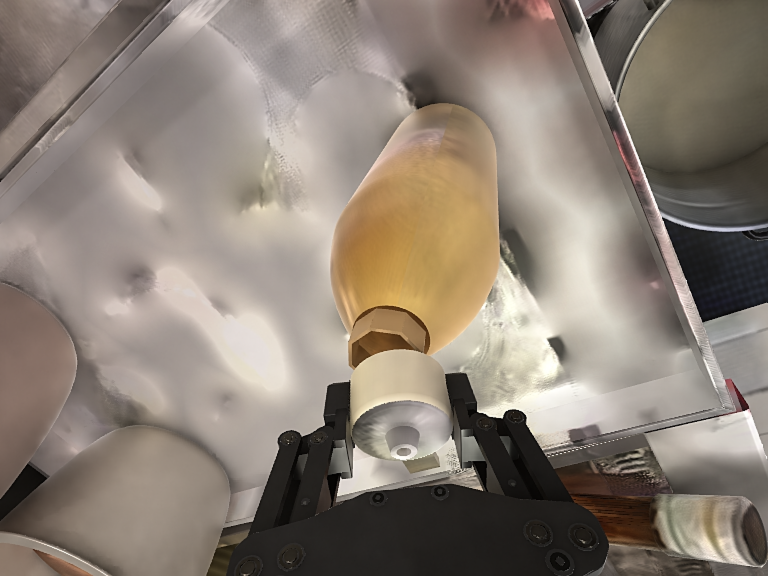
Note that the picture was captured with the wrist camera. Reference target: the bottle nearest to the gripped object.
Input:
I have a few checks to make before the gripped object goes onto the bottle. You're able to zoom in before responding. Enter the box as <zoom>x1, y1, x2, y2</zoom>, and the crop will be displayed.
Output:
<zoom>290, 270, 490, 470</zoom>
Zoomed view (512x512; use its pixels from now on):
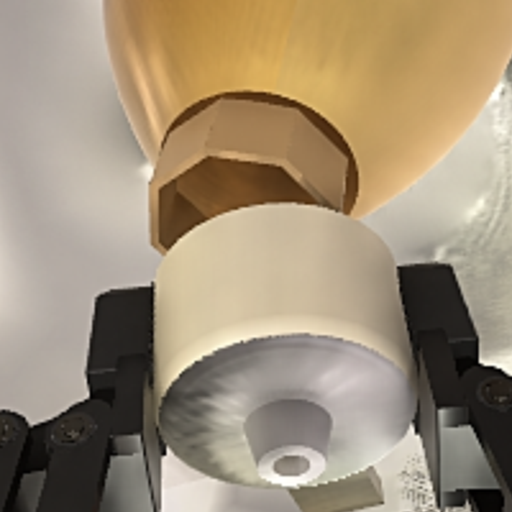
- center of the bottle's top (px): (241, 228)
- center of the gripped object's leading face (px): (275, 284)
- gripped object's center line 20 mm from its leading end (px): (284, 395)
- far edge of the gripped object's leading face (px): (254, 361)
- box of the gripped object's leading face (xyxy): [154, 196, 397, 361]
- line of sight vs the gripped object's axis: 48.6 degrees
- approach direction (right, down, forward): [0.18, -0.53, 0.83]
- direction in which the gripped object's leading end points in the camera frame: [-0.04, -0.60, 0.80]
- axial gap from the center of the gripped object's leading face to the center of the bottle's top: 5.8 mm
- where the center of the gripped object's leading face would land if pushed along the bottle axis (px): (281, 258)
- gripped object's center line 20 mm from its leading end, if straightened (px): (253, 386)
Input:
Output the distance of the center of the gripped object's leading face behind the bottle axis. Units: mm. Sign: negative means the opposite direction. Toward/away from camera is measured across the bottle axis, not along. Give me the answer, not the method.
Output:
+4.0
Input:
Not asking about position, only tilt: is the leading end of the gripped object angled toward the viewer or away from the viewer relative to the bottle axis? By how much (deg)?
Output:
2.2 degrees toward
